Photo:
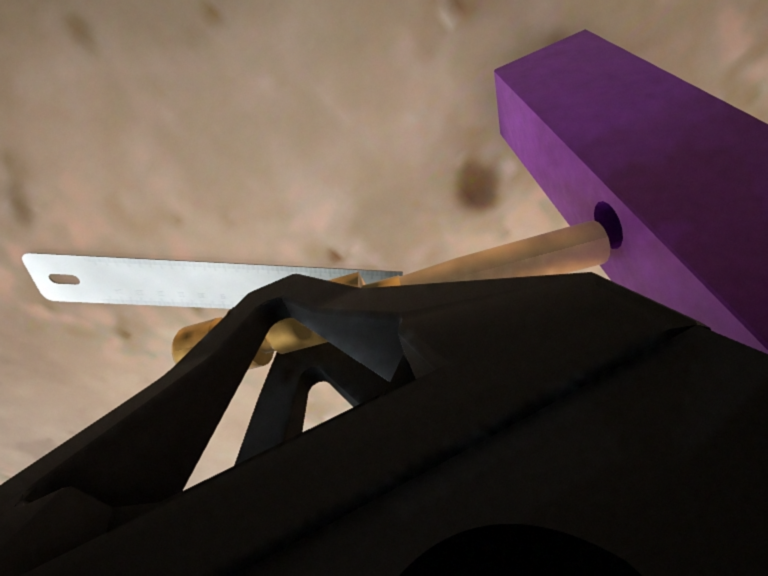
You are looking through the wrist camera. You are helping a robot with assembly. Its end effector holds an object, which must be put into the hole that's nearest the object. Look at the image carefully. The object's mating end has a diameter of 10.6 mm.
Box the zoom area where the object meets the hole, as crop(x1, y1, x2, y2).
crop(420, 110, 660, 350)
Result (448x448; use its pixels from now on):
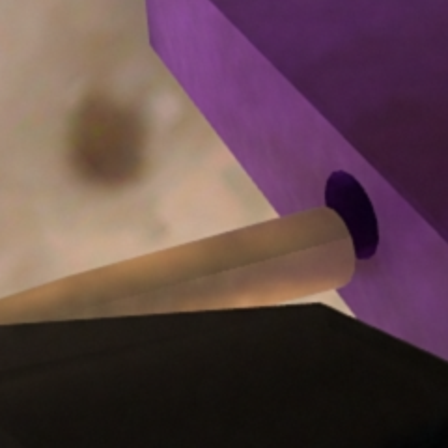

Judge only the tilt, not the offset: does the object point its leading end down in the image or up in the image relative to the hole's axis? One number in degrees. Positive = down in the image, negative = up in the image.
3

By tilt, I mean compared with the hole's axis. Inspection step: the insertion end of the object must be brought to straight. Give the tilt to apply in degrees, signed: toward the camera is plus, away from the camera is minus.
5°

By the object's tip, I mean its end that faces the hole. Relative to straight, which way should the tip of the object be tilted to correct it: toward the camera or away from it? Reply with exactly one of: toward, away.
toward

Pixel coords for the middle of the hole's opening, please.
x=350, y=215

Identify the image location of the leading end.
x=329, y=246

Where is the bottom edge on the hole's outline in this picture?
x=366, y=260

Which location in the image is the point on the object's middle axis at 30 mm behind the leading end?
x=97, y=309

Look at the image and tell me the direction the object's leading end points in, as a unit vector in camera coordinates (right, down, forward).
[0.96, -0.26, -0.10]

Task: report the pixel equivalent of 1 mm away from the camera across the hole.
3.8

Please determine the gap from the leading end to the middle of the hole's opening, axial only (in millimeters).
3.4 mm

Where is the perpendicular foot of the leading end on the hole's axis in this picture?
x=322, y=225

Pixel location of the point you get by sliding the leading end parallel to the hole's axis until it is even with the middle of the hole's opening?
x=357, y=237

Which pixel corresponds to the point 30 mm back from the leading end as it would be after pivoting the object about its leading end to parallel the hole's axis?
x=99, y=322
